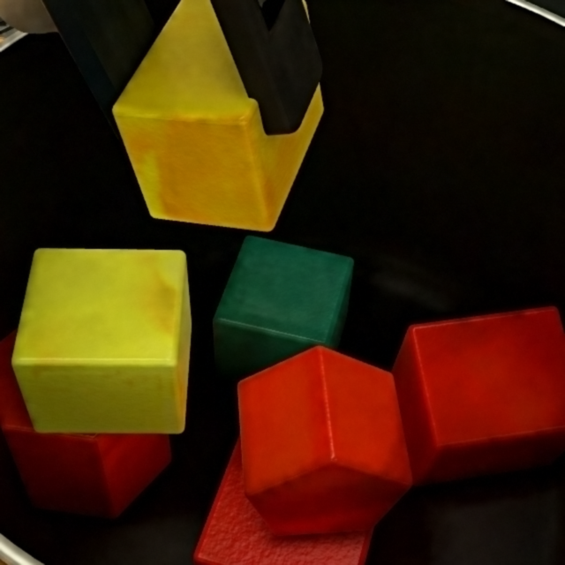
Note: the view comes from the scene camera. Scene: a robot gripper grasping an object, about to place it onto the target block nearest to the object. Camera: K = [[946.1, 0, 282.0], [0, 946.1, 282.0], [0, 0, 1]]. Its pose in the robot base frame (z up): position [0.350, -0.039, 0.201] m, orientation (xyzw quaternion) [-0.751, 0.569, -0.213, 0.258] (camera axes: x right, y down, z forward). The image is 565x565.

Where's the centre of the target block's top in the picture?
x=285, y=287

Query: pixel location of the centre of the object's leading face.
x=241, y=161

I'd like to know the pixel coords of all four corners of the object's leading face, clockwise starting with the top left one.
x=213, y=100, x=327, y=107, x=273, y=234, x=148, y=220

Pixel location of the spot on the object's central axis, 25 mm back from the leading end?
x=216, y=67

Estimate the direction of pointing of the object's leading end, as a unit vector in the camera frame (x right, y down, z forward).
[0.16, 0.66, 0.73]

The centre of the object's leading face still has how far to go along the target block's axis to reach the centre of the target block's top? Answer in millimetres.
51.9 mm

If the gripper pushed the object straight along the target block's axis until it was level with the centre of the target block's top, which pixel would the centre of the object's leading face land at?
x=242, y=307

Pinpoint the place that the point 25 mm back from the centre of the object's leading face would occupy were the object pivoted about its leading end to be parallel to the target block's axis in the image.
x=240, y=69

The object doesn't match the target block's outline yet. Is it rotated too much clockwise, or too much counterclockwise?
It's rotated too much clockwise.

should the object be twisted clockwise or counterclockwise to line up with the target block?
counterclockwise

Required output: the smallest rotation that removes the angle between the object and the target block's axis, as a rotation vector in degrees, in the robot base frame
[11, 0, 0]

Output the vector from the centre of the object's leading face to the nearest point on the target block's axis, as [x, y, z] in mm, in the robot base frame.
[9.6, -9.0, 0.0]

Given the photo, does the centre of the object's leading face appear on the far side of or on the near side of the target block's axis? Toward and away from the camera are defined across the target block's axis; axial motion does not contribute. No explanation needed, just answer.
near side

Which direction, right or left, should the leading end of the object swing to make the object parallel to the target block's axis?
left

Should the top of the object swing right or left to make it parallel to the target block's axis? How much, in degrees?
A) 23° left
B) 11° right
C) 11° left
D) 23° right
B

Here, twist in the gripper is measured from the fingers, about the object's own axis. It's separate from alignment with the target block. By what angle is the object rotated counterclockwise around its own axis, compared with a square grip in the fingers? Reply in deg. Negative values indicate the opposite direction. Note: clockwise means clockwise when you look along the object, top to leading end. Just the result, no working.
-2

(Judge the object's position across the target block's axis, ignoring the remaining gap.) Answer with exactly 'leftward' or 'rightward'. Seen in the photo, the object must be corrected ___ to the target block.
rightward

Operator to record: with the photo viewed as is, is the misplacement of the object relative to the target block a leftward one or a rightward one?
Leftward

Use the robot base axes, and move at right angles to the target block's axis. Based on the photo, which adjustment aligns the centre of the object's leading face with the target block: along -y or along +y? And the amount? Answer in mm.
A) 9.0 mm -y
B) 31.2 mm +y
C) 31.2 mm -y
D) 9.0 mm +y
A

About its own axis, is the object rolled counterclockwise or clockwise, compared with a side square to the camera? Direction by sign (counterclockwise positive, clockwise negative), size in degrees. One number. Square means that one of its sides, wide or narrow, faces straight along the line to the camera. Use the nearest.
-29

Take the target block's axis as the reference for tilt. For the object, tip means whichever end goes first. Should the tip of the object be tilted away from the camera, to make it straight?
Yes

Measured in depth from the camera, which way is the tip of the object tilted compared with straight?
Toward the camera
